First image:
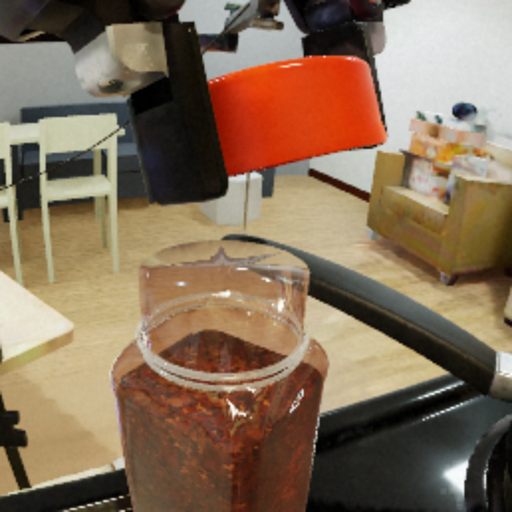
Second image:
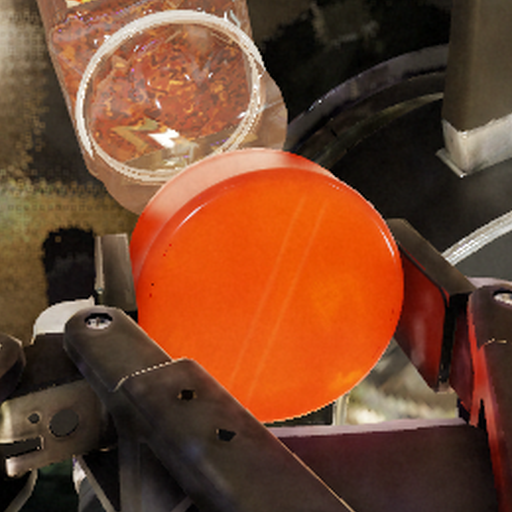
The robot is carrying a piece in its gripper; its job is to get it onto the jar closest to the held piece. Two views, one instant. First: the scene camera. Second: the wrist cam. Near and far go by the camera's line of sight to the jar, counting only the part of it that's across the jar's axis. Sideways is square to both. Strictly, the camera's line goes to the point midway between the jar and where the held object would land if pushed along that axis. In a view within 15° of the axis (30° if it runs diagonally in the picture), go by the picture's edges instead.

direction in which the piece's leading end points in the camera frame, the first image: [0.22, 0.92, 0.32]
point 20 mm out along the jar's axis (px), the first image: [228, 200]
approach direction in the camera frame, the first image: [-0.12, 0.87, 0.47]
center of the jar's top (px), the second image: [193, 143]
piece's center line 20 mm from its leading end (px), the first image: [263, 91]

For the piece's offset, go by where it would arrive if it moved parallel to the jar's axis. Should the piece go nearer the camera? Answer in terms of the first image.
No

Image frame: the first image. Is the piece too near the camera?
Yes
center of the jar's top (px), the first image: [224, 267]
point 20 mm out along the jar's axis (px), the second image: [216, 187]
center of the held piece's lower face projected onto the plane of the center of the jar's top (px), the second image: [207, 187]

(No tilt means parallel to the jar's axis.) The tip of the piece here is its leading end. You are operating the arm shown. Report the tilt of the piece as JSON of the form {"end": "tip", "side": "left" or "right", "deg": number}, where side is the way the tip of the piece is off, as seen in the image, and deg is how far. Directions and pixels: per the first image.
{"end": "tip", "side": "right", "deg": 18}

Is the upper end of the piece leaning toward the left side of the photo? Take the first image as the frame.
Yes
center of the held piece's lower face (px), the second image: [247, 266]
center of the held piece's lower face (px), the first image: [281, 165]
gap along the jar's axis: 32.4 mm
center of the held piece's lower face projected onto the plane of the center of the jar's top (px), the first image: [270, 279]

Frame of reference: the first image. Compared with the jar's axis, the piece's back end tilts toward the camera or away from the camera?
away

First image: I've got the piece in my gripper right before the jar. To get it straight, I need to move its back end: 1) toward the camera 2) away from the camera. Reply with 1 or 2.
1
